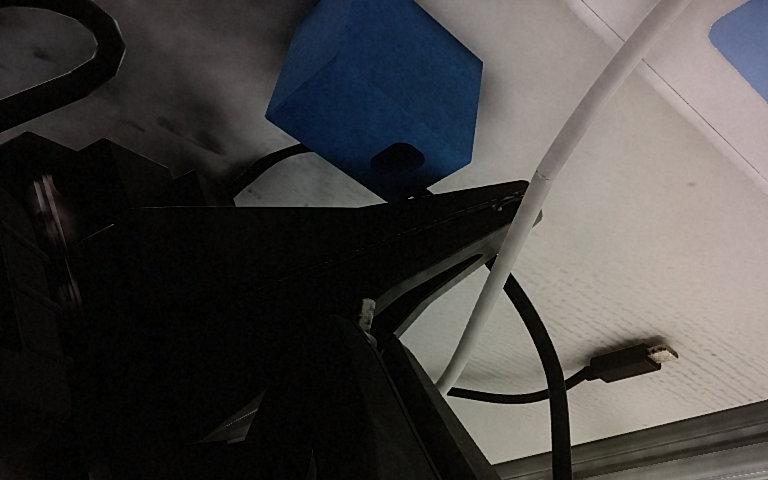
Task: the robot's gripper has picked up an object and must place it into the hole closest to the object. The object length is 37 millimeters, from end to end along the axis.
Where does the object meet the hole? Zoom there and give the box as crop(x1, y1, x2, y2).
crop(290, 110, 540, 360)
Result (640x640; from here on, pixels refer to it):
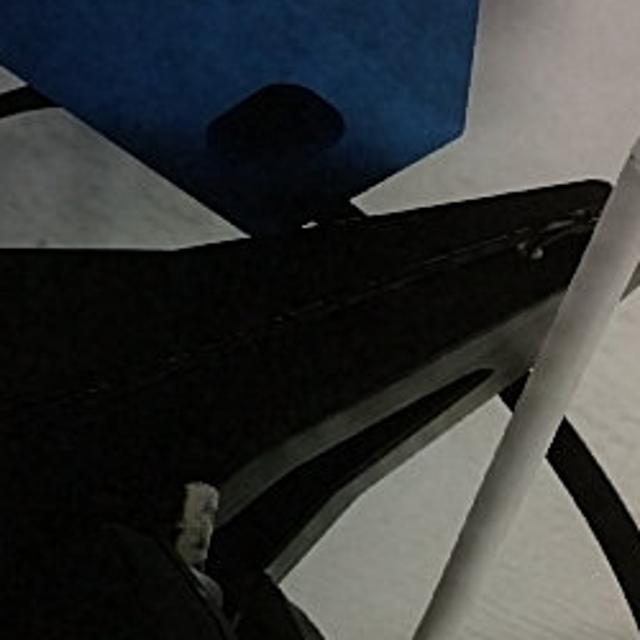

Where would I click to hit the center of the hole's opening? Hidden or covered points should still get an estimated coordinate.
(274, 131)

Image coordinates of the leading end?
(173, 502)

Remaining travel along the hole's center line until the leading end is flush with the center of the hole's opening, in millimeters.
32.4 mm

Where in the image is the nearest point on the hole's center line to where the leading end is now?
(202, 493)

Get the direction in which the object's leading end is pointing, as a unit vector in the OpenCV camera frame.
[0.17, -0.80, 0.57]

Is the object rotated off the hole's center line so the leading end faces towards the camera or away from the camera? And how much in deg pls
0°
